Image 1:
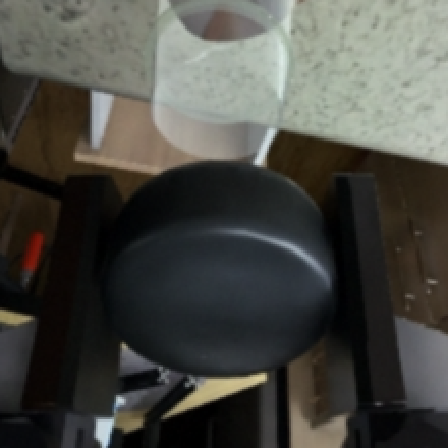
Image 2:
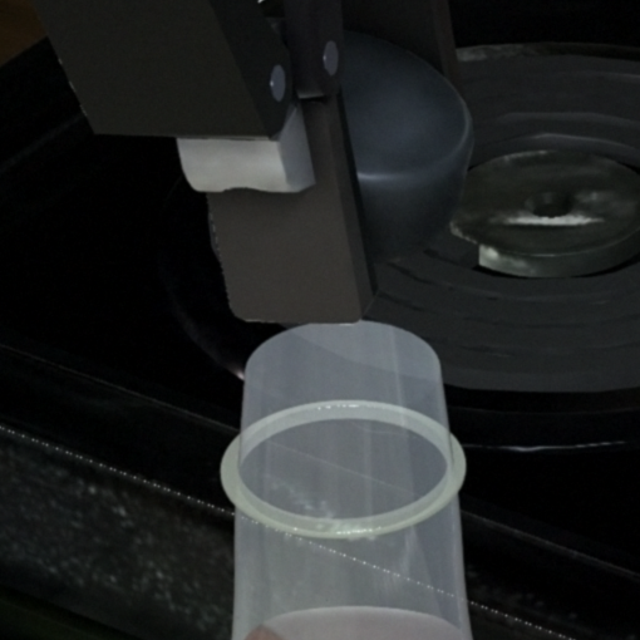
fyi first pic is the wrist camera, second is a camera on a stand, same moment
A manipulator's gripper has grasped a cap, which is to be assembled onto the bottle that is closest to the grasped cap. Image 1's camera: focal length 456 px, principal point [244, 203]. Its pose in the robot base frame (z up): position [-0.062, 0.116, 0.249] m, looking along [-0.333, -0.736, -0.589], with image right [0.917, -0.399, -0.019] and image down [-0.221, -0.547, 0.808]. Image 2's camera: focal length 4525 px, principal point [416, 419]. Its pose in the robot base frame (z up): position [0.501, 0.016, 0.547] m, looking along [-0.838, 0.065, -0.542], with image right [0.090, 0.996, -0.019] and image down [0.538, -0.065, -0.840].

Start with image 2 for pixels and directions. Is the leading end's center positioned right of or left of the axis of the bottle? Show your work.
Leading end at [327, 182], bottle at [342, 367]
Gap along the axis ≈ 35.0 mm
Pushed straight on, it lands at [334, 377]
Its miss has a component of 8.4 px left
Scale that way ≈ 6.39 px/mm
Offset = 8.4 / 6.39 = 1.3 mm
=> Left
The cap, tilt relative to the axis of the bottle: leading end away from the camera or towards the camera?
Away
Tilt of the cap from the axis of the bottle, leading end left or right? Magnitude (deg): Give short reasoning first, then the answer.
Leading end at [327, 182]
10 mm back along its center line: [343, 131]
If it were straight, that would be at [325, 125]
The difference has a component of 17.8 px right
At about 6.63 px/mm, that's 17.8 / 6.63 = 2.7 mm
Its rear end leans asin(2.7 / 10) = 16° that way, so its leading end points left
=> Left, 16 deg
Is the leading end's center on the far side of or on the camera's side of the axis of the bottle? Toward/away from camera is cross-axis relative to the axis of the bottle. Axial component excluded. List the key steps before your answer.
Image 2: leading end at [327, 182], bottle at [342, 367]
Image 1: leading end at [222, 248], bottle at [216, 117]
Let g be the gap along the axis, d the offset away from image 2's camera, and s the offset to the right in image 2
s ≈ -1.3 mm
In image 2 it looks 28.2 mm out along the axis: 0.85 g + 0.53 d = 28.2
In image 1 it looks 2.9 mm across the axis (right is positive): -0.9 d - 0.44 s = 2.9
Solving: g = 34.8 mm, d = -2.6 mm
=> Camera's side
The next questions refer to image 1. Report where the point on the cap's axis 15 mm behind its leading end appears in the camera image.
[219, 310]
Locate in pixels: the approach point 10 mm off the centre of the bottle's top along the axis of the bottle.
[214, 149]
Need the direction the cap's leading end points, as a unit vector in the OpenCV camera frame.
[-0.01, -0.60, 0.80]
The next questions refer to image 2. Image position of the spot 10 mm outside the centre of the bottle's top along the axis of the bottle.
[340, 313]
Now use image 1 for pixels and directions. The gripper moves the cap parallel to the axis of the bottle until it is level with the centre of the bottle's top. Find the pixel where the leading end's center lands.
[229, 118]
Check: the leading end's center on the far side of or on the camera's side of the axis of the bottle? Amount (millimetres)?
Far side, 0.1 mm
